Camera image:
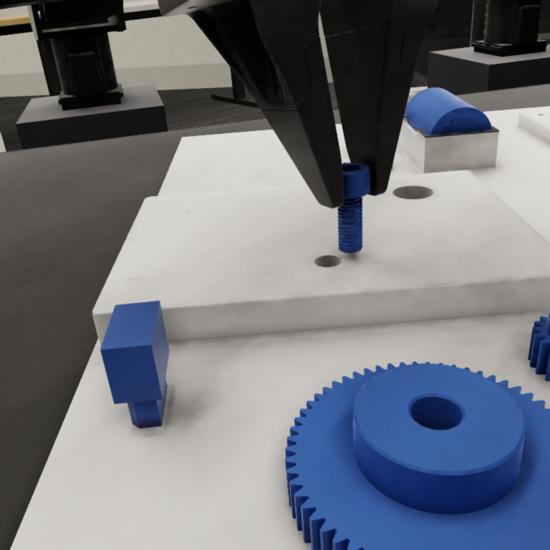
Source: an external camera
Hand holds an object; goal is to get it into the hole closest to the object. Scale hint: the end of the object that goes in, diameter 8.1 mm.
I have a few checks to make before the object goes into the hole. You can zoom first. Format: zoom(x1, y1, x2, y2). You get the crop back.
zoom(270, 150, 420, 300)
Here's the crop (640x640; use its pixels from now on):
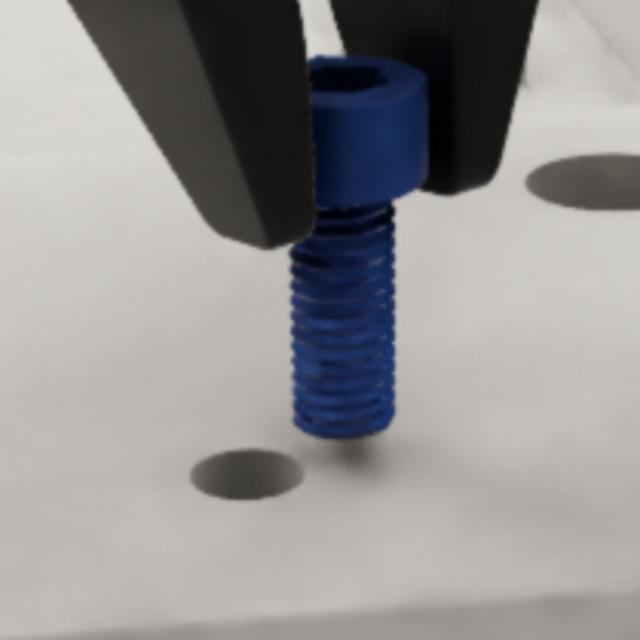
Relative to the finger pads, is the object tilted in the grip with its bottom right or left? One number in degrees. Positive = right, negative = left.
-3
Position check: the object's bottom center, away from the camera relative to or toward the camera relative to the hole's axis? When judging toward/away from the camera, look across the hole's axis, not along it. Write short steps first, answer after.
Bottom at (344, 420), hole at (247, 473)
Gap along the axis ≈ 2.8 mm
Pushed straight in, it lands at (344, 452)
Its miss has a component of 17.7 px away from the camera
Scale that way ≈ 5.53 px/mm
Offset = 17.7 / 5.53 = 3.2 mm
Answer: Away
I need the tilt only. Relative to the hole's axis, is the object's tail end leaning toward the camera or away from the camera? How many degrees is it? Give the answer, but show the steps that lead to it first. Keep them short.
If it were straight, the object would be seen about 65° from end-on
It's seen about 65° from end-on
Its tail end leans 65 - 65 = 0°
Answer: 0°
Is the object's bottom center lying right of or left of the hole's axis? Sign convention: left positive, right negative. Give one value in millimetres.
-7.7
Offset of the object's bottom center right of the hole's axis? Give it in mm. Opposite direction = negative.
7.7
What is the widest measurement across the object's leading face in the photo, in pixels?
103 px
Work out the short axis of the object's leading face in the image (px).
44 px
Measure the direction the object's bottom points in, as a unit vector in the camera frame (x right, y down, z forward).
[0.07, 0.88, 0.46]
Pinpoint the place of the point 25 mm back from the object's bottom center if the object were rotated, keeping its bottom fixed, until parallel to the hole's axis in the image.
(339, 120)
